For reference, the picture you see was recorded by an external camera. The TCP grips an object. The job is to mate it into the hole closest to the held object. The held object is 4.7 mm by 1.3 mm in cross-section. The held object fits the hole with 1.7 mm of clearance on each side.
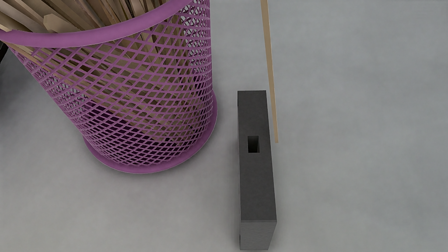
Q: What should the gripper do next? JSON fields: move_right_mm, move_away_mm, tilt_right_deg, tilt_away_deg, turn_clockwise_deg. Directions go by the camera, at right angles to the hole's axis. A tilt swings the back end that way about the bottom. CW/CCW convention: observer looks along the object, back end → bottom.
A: {"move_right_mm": -9.0, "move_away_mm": -3.0, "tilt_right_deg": 6, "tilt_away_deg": 11, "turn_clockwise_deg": -2}
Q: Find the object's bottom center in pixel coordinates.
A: (276, 138)
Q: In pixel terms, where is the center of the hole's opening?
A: (253, 144)
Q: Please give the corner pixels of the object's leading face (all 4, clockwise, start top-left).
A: (274, 133), (277, 133), (278, 144), (275, 144)
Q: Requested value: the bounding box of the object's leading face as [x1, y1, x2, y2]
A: [274, 133, 278, 144]
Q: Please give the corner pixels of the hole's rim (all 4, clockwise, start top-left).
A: (247, 135), (258, 135), (259, 152), (248, 152)
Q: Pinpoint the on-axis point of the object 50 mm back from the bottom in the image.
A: (270, 73)
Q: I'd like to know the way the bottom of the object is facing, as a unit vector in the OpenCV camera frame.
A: [0.17, 0.39, 0.90]
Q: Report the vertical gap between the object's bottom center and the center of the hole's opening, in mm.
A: 1.8 mm
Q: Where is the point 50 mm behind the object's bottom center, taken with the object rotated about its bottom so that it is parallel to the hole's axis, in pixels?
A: (293, 49)
